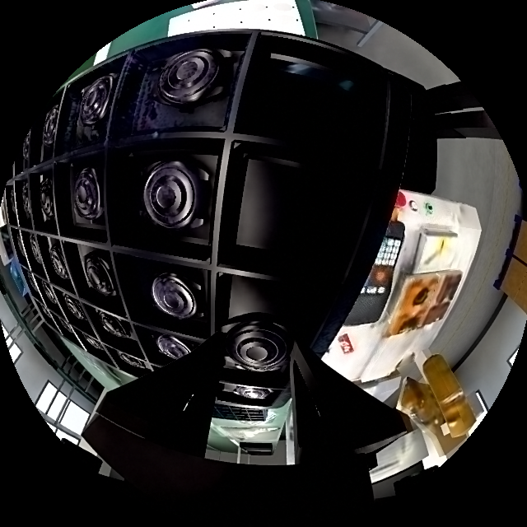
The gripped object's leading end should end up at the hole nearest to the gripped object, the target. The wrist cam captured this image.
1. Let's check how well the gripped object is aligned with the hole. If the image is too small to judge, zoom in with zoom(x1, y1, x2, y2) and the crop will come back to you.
zoom(130, 160, 420, 450)
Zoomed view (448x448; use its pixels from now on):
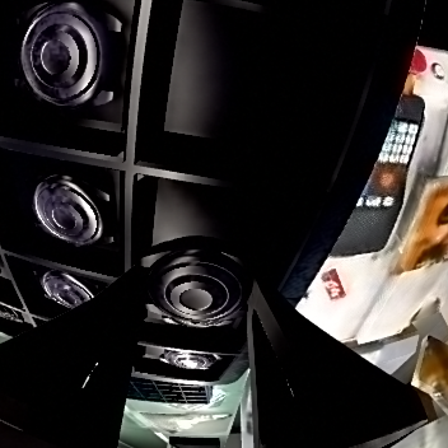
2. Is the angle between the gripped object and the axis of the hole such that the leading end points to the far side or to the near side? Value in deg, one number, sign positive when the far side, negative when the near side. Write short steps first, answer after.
If it were straight, the gripped object would be seen about 50° from end-on
It's seen about 44° from end-on
Its tail end leans 50 - 44 = 6° to the near side, so its leading end points to the far side
=> 6
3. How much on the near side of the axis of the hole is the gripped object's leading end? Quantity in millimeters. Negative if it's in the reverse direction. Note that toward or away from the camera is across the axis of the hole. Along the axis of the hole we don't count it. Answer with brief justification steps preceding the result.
Leading end at (198, 275), hole at (217, 252)
Gap along the axis ≈ 9.4 mm
Pushed straight in, it lands at (199, 257)
Its miss has a component of 5.6 px to the far side
Scale that way ≈ 1.71 px/mm
Offset = 5.6 / 1.71 = 3.3 mm
=> -3.3
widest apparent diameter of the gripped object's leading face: 104 px
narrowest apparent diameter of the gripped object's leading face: 74 px
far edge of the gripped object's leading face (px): (198, 307)
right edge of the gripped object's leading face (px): (250, 275)
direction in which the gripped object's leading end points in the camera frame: [0.03, -0.36, 0.93]
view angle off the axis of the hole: 46°
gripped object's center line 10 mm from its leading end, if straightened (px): (196, 295)
